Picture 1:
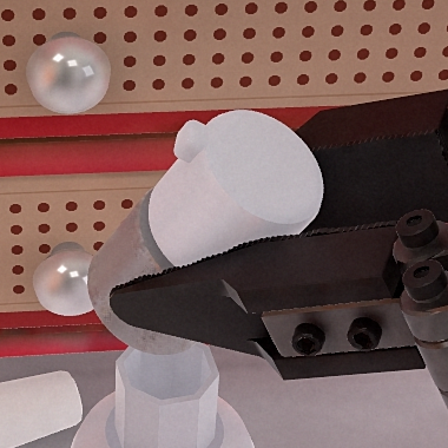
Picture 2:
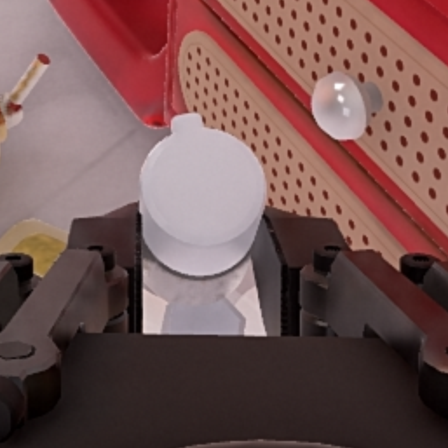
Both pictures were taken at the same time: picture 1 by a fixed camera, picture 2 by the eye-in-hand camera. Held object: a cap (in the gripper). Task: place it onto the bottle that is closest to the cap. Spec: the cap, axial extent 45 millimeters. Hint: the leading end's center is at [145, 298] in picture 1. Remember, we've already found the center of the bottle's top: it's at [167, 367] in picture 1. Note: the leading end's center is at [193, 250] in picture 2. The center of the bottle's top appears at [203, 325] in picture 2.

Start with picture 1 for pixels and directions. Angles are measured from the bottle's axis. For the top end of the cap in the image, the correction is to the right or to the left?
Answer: left
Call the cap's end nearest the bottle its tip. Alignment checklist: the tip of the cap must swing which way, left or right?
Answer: right
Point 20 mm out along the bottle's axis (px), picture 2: [208, 264]
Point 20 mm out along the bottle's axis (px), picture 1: [170, 293]
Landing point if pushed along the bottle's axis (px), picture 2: [188, 311]
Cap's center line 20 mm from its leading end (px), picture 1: [196, 242]
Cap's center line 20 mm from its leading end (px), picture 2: [197, 223]
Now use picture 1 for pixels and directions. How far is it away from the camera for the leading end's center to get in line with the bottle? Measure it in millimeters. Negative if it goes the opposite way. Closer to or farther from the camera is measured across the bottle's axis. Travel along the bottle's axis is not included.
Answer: 2
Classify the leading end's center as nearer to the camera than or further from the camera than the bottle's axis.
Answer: Nearer
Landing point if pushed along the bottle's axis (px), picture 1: [143, 373]
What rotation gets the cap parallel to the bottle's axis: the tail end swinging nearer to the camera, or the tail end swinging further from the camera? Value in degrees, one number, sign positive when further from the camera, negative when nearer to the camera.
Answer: 11
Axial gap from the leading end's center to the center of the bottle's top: 20 mm
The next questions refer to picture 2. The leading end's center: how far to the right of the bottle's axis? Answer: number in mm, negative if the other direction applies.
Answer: -4
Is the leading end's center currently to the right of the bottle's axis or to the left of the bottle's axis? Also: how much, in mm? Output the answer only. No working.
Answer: 4 mm left
